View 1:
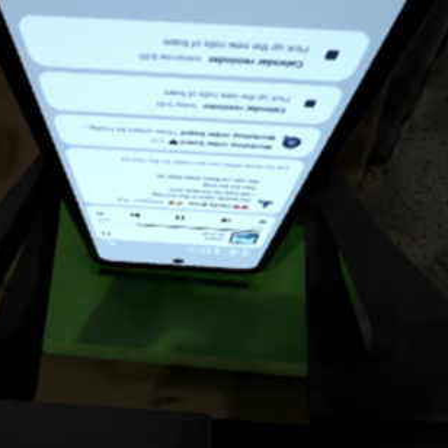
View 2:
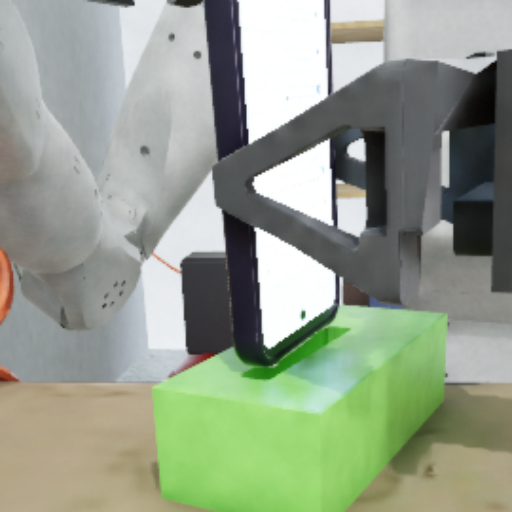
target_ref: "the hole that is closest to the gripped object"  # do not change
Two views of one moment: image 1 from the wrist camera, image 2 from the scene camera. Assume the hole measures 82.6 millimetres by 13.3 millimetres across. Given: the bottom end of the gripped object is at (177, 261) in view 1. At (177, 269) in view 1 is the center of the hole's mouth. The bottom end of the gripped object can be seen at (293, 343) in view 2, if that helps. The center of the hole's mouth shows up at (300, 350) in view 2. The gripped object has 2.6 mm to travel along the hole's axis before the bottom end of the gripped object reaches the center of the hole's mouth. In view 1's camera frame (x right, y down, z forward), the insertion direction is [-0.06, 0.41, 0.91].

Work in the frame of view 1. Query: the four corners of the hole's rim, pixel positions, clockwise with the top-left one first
(92, 247), (262, 264), (263, 291), (88, 274)

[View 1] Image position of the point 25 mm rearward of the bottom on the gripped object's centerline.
(179, 239)

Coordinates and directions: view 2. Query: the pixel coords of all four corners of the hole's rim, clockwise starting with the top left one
(237, 376), (326, 325), (352, 328), (267, 381)

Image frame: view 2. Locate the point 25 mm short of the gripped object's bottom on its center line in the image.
(290, 285)

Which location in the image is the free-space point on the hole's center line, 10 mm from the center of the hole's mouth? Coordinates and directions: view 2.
(300, 327)

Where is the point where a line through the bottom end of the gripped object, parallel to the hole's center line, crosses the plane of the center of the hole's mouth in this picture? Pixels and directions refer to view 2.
(294, 349)

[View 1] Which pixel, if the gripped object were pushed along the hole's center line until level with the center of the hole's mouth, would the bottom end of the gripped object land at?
(177, 263)

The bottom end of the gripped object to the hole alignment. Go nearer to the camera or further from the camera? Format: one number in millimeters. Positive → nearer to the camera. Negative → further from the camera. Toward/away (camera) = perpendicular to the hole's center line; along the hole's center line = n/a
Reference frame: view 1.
3.0

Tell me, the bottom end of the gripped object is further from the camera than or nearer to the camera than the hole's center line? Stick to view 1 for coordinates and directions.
Further

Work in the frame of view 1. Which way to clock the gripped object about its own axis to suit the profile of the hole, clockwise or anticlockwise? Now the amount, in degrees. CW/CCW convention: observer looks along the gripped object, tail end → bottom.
1 deg clockwise

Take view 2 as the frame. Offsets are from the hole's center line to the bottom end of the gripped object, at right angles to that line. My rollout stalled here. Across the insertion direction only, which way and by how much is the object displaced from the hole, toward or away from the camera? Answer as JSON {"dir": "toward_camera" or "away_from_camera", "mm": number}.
{"dir": "away_from_camera", "mm": 1.3}

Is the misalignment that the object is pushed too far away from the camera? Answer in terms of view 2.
Yes
